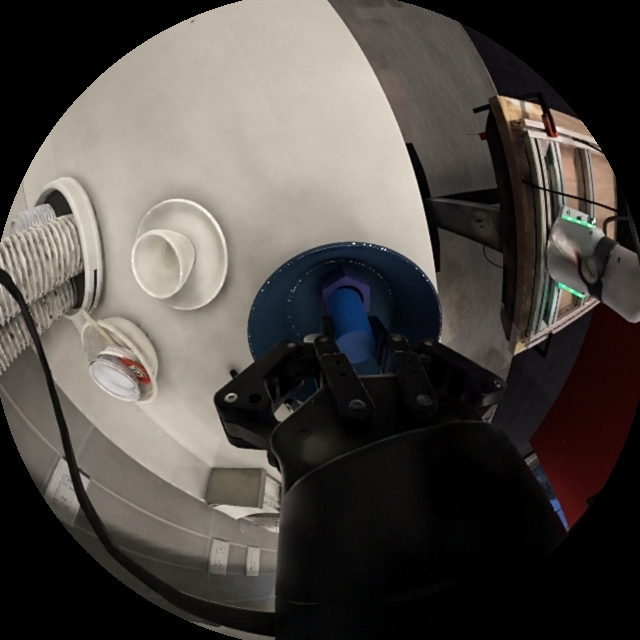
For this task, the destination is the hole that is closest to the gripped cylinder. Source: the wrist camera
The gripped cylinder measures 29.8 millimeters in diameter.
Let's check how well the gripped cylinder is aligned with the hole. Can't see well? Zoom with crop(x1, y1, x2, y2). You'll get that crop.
crop(290, 270, 390, 370)
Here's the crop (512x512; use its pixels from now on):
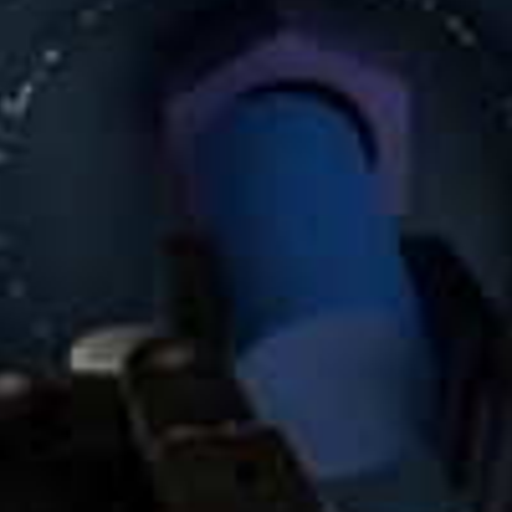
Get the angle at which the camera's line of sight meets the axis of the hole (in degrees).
26.7°
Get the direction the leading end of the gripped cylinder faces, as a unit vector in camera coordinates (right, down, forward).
[-0.03, -0.57, 0.82]
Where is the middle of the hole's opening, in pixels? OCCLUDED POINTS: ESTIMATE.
(290,160)
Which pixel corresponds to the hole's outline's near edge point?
(268,82)
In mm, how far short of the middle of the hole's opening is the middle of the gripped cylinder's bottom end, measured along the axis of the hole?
2.4 mm
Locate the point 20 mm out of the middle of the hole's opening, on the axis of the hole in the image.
(306,215)
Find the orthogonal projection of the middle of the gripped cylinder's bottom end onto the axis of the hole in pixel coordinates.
(292,166)
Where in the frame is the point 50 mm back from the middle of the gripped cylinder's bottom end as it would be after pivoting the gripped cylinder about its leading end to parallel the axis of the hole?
(320,332)
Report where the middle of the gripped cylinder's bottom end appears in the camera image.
(277,169)
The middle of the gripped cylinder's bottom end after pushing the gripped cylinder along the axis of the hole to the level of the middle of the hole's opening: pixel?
(276,163)
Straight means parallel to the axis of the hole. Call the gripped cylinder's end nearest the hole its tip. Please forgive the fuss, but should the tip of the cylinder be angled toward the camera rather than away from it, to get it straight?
No
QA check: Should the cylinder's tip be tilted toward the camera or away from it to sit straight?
The tip should be tilted 4.5° away from the camera.
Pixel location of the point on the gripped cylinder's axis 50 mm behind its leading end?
(319,356)
